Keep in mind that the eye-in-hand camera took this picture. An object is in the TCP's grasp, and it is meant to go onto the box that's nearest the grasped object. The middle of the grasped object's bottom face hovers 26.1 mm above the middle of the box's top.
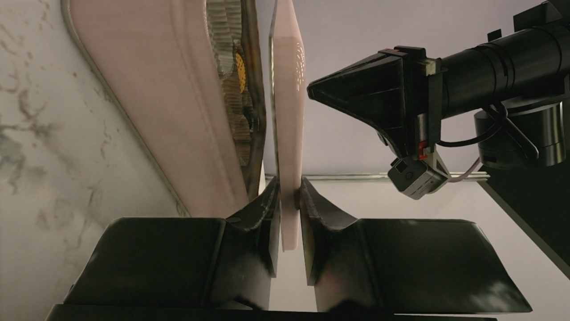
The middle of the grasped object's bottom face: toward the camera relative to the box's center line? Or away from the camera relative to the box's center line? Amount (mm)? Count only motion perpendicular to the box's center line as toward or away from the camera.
Hard to tell from this view: probably between 19 mm toward and 5 mm away. A closer look or another angle would help.
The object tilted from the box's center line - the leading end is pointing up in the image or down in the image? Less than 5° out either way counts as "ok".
ok
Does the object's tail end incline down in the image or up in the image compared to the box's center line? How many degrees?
Up, 1°
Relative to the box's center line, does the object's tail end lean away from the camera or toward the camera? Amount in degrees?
Away, 1°
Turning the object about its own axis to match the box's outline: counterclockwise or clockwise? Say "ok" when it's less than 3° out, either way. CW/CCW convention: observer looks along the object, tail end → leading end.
ok
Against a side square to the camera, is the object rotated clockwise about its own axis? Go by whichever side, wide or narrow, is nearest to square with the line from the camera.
No
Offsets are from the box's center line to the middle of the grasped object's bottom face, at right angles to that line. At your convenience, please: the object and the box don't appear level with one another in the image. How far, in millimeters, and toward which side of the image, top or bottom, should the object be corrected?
Toward the top, 25 mm
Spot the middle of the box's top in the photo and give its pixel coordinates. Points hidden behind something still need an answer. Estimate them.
(253, 98)
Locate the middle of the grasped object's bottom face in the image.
(279, 124)
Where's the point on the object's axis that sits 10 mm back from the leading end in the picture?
(290, 124)
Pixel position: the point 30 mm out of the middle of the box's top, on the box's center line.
(283, 97)
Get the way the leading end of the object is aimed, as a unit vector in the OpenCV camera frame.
[-1.00, 0.02, 0.01]
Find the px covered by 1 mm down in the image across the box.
1.0
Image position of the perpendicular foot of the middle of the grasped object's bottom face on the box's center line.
(279, 97)
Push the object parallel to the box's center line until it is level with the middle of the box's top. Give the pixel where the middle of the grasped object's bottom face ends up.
(253, 124)
